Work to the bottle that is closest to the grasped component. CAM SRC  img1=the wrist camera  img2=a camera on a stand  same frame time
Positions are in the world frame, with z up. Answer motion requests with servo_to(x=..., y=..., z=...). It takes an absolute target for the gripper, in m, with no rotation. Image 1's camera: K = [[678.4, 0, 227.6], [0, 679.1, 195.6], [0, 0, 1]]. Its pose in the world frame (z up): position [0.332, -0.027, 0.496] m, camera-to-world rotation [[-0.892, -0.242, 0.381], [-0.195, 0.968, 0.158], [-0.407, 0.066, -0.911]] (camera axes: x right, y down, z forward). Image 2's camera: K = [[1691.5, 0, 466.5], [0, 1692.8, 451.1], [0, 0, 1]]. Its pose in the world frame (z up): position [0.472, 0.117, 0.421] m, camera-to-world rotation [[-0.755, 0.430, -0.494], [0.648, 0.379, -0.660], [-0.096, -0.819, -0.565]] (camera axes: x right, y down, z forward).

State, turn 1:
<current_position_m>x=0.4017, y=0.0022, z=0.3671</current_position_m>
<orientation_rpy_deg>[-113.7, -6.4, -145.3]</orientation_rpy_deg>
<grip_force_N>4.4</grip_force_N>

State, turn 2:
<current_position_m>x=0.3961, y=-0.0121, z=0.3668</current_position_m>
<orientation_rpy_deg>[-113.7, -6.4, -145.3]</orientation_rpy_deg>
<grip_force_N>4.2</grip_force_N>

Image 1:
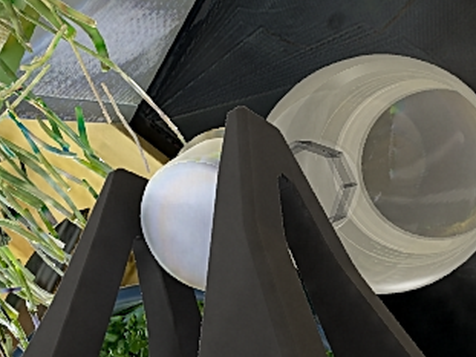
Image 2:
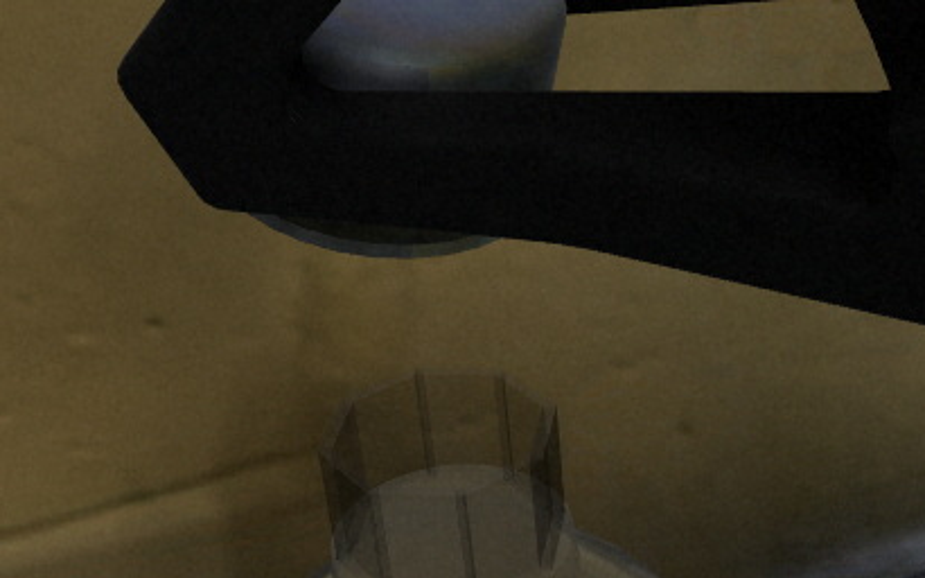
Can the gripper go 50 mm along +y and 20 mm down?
servo_to(x=0.3961, y=0.0379, z=0.3468)
